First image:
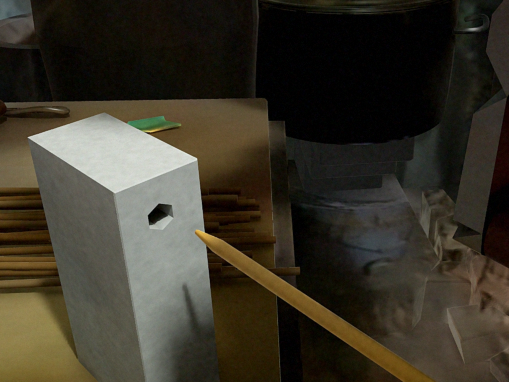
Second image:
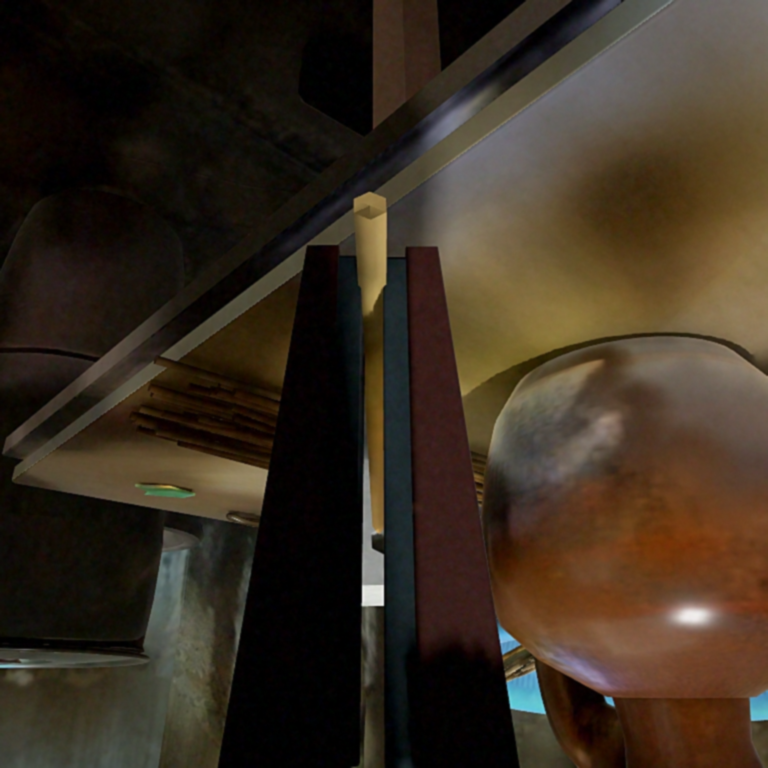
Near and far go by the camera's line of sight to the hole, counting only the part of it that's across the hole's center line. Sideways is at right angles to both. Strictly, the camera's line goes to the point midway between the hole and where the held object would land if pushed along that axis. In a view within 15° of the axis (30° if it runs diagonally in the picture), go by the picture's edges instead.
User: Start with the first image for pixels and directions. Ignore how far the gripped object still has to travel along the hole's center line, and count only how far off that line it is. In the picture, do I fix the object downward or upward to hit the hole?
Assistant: Fix it downward in the picture.
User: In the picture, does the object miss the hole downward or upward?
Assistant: It misses upward in the picture.
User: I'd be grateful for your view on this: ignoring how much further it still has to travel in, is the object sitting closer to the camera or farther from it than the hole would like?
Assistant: farther
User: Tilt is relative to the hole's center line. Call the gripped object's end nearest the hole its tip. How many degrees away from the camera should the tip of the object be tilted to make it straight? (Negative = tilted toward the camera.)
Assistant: 4°
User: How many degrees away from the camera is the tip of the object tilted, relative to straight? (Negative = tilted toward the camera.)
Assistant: -4°
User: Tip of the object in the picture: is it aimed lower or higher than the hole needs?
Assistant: higher
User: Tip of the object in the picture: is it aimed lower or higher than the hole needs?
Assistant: higher
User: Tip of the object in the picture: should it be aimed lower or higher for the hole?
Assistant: lower
